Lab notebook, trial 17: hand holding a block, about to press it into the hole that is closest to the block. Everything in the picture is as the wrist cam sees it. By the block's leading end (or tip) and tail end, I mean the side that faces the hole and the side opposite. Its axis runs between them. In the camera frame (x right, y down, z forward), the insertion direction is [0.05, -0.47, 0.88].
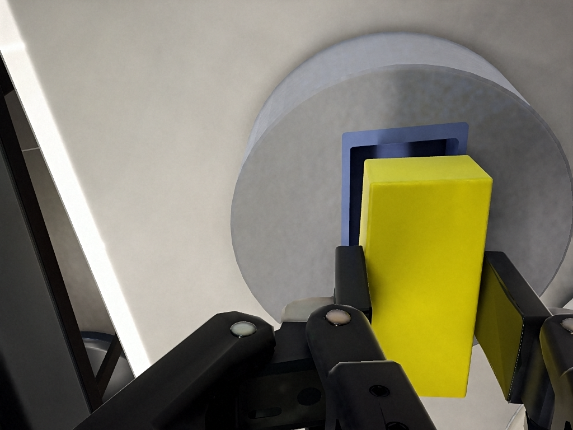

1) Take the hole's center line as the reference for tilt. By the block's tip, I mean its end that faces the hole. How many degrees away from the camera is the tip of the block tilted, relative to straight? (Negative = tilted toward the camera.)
10°
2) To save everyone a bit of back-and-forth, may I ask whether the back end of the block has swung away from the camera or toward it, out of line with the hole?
Toward
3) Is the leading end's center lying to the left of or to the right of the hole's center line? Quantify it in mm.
1.1 mm right
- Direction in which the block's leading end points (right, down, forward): [0.05, -0.31, 0.95]
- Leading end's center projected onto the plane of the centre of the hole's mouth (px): (402, 232)
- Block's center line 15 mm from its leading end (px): (414, 274)
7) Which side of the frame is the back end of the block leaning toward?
Right
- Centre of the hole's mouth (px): (399, 233)
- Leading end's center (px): (407, 253)
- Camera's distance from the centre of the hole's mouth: 20.1 cm
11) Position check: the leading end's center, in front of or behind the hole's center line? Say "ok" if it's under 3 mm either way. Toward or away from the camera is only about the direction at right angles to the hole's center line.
ok
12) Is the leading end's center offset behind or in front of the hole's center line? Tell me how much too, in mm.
0.1 mm in front
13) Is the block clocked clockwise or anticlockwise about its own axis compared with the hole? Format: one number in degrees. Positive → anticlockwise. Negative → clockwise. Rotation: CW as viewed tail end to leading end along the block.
-3
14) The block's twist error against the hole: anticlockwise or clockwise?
The twist error is clockwise.
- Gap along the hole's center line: 12.7 mm
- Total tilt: 10°
